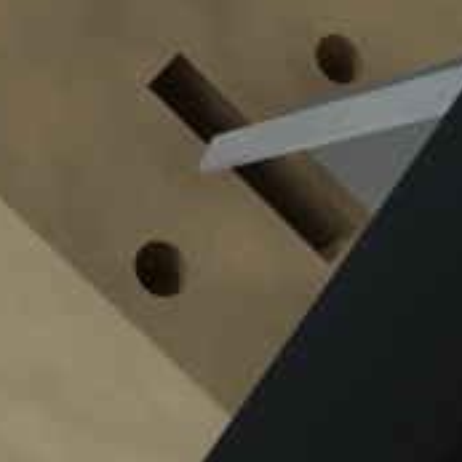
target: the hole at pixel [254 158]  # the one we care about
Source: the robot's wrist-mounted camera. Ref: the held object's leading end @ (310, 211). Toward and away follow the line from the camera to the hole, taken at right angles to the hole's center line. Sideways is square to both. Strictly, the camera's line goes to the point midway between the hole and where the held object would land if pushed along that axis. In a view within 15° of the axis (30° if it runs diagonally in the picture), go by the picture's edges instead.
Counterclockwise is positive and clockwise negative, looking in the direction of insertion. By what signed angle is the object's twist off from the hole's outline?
+17°
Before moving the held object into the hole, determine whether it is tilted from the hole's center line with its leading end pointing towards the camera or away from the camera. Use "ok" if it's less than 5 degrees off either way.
away
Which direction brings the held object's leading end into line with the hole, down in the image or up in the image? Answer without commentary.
up
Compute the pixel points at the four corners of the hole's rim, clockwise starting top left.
(179, 52), (357, 228), (329, 264), (147, 86)
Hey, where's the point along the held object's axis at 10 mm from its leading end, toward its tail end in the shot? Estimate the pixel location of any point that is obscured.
(374, 199)
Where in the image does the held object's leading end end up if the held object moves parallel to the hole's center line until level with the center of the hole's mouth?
(277, 232)
